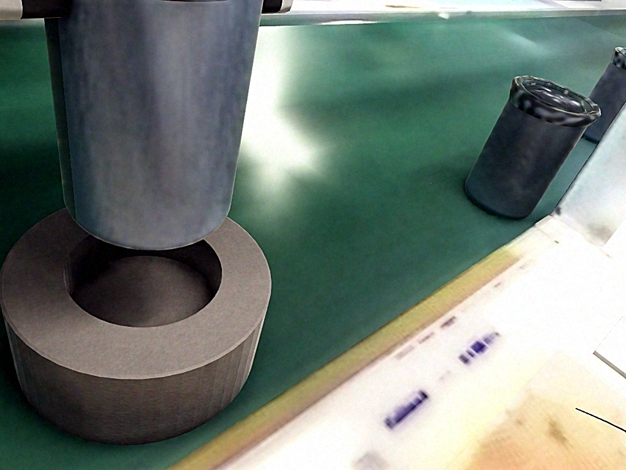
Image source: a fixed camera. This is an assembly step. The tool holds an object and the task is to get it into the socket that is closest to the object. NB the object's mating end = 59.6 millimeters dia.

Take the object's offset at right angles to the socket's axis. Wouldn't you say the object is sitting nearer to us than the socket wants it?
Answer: No

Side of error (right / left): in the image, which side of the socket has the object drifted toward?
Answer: Right

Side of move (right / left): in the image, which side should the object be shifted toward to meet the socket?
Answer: Left

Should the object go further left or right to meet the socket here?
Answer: left
